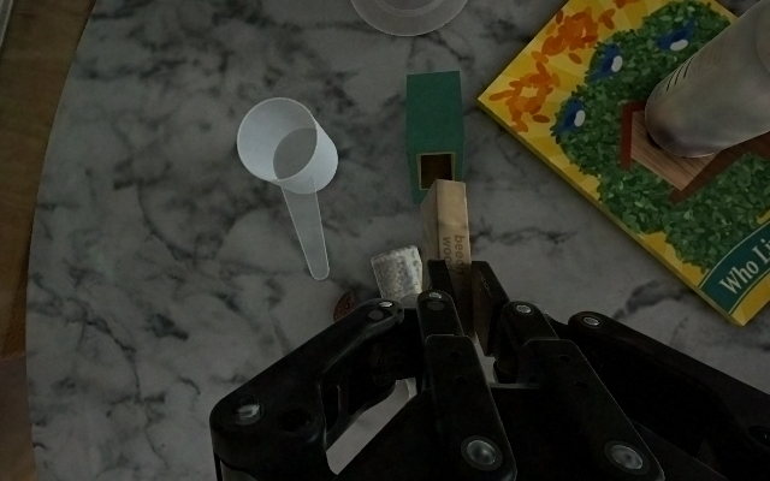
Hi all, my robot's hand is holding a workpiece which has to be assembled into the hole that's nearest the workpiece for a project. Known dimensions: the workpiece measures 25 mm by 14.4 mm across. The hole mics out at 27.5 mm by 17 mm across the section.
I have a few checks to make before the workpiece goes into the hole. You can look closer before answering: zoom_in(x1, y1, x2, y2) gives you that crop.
zoom_in(370, 130, 580, 340)
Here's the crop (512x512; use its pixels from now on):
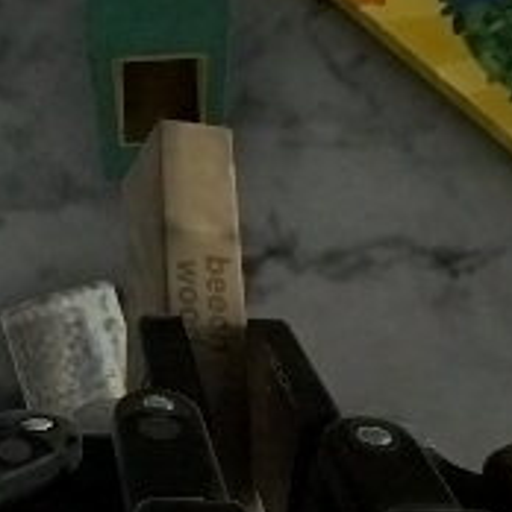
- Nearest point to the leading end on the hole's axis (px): [162, 167]

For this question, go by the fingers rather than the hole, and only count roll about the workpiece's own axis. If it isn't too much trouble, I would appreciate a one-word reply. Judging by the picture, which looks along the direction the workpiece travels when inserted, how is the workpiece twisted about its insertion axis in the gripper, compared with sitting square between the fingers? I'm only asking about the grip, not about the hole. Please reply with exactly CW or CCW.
CW

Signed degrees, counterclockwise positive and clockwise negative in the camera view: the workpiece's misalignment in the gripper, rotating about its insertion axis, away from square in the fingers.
-10°

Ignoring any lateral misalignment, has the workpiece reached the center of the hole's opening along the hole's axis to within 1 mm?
No

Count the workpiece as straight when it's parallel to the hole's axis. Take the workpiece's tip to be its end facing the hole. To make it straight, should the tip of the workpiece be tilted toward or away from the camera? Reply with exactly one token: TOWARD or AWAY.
AWAY

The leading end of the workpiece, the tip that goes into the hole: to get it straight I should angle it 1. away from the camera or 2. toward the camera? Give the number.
1

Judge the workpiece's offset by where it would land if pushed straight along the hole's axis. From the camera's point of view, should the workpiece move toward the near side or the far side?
Toward the far side.

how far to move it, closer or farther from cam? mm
farther, 4.1 mm
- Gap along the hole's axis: 16.3 mm
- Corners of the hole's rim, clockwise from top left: [116, 62], [202, 57], [200, 139], [123, 143]
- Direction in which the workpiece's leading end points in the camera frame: [0.02, -0.91, 0.42]

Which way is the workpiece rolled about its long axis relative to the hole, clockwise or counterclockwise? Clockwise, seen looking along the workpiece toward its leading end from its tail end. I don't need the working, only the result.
Clockwise

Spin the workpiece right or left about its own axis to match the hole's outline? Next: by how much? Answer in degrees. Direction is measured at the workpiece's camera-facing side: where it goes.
Left, 19°
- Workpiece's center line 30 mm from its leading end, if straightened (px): [179, 288]
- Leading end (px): [173, 155]
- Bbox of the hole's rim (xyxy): [116, 57, 202, 143]

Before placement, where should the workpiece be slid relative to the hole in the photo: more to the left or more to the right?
It should be slid more to the left.
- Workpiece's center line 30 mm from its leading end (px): [180, 293]

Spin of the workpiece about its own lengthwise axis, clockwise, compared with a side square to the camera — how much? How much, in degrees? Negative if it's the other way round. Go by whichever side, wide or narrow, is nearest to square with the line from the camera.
20
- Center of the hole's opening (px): [160, 103]
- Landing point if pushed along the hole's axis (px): [171, 90]
